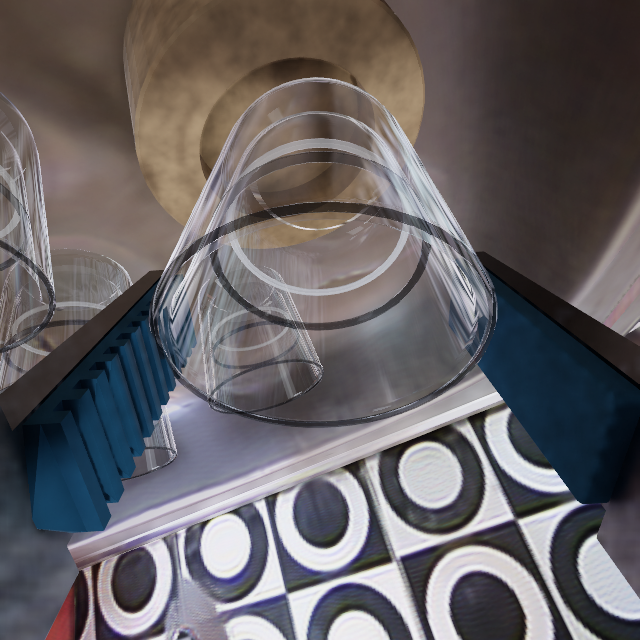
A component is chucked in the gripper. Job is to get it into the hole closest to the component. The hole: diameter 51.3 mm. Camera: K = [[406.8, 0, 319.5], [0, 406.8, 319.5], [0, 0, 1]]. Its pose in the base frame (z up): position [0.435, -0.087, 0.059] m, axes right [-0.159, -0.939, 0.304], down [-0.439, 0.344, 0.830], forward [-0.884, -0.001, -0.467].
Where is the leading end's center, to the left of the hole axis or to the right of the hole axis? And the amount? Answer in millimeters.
Right, 4.2 mm

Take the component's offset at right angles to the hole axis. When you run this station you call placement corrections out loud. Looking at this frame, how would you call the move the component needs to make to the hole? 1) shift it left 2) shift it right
1

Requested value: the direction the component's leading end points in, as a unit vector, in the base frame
[-0.25, -0.23, -0.94]

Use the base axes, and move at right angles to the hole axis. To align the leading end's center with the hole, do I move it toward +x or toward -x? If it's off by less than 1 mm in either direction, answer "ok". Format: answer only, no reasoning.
-x

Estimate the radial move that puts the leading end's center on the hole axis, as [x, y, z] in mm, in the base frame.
[-1.6, 4.0, 0.0]

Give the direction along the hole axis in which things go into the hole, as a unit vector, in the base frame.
[0.00, 0.00, -1.00]

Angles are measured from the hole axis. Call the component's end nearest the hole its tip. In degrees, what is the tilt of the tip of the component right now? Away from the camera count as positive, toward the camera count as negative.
+17°

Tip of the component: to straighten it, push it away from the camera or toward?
Toward

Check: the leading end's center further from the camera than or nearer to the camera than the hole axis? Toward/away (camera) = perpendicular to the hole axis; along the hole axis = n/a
Nearer

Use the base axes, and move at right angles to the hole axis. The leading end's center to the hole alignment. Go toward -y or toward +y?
+y

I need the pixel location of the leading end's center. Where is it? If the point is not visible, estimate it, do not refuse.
[316, 171]

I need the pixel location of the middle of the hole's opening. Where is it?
[291, 152]

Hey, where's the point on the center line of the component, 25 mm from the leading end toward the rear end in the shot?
[318, 227]

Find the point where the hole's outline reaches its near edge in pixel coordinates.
[252, 69]

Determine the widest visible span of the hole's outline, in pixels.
182 px

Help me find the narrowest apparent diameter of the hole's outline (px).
152 px

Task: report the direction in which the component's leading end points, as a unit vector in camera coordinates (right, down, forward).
[-0.03, -0.75, 0.66]

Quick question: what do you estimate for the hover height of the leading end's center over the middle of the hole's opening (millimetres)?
12.5 mm

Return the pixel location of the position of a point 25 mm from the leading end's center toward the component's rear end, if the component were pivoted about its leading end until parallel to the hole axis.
[347, 240]

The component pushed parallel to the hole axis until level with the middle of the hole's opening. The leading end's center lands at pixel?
[303, 142]
